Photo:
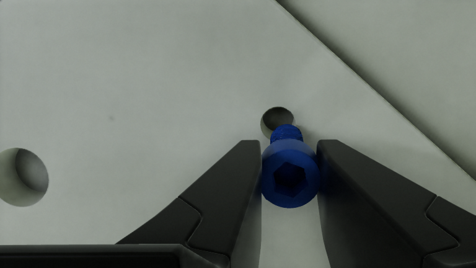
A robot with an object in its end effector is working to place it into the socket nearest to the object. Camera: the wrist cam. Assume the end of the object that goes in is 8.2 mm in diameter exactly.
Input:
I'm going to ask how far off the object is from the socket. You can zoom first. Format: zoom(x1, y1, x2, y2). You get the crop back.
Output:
zoom(240, 90, 340, 190)
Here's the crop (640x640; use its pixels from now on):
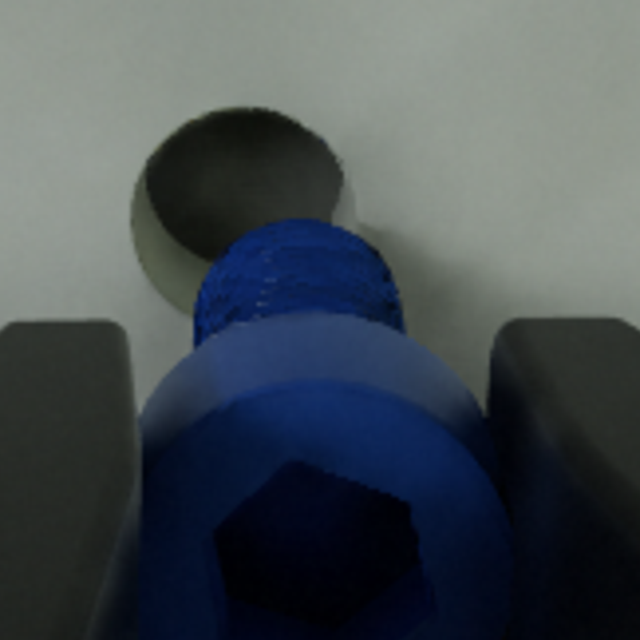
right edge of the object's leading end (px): (402, 314)
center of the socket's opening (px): (243, 219)
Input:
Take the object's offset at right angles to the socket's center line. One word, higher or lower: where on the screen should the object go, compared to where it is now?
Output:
higher
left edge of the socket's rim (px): (132, 218)
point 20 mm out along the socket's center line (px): (242, 313)
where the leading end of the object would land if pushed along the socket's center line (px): (296, 300)
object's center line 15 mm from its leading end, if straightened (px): (303, 394)
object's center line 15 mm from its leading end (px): (306, 438)
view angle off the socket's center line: 9 degrees
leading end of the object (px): (297, 313)
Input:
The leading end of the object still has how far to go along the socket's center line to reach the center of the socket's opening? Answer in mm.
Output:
Can't tell exactly from nearly end-on: about 0 to 6 mm. A side view would help.
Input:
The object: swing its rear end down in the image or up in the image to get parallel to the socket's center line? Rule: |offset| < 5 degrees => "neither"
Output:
up
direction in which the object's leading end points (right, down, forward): [0.07, -0.29, 0.96]
